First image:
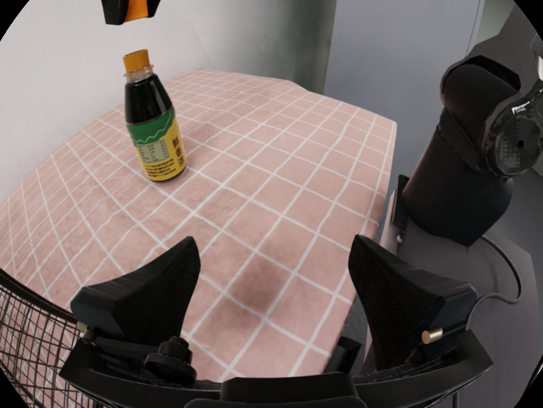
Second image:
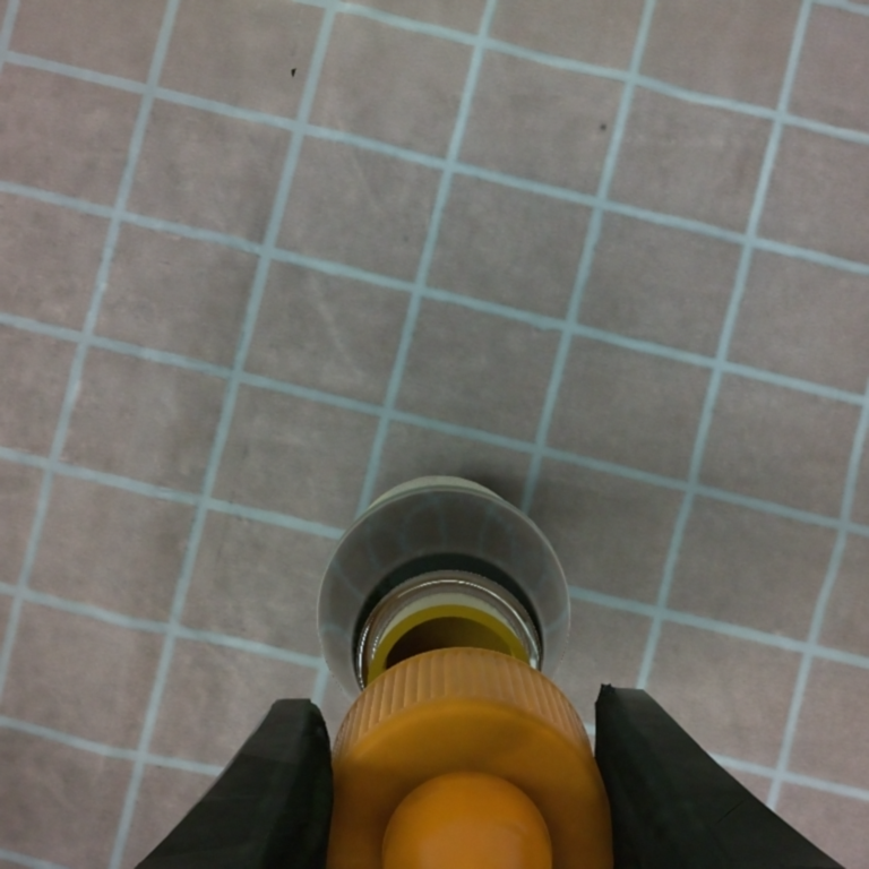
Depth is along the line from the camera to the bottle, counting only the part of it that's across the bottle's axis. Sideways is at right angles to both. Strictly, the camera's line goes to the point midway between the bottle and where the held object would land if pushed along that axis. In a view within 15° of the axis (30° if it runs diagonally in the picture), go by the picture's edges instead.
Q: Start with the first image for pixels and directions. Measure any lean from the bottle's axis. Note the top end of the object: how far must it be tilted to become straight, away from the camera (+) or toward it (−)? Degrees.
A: 2°
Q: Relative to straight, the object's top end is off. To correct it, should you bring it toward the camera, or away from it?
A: away
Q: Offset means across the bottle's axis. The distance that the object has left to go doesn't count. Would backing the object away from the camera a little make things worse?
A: No
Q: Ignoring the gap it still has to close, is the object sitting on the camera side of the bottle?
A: Yes
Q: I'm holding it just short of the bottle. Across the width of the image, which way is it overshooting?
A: To the right.
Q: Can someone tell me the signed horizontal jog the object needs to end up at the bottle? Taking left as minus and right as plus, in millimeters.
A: -2.0 mm
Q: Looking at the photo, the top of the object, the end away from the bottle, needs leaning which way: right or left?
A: left
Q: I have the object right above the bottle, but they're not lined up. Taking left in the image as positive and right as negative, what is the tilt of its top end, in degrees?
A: -2°
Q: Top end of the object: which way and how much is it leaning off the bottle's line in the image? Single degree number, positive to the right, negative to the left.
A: 2°
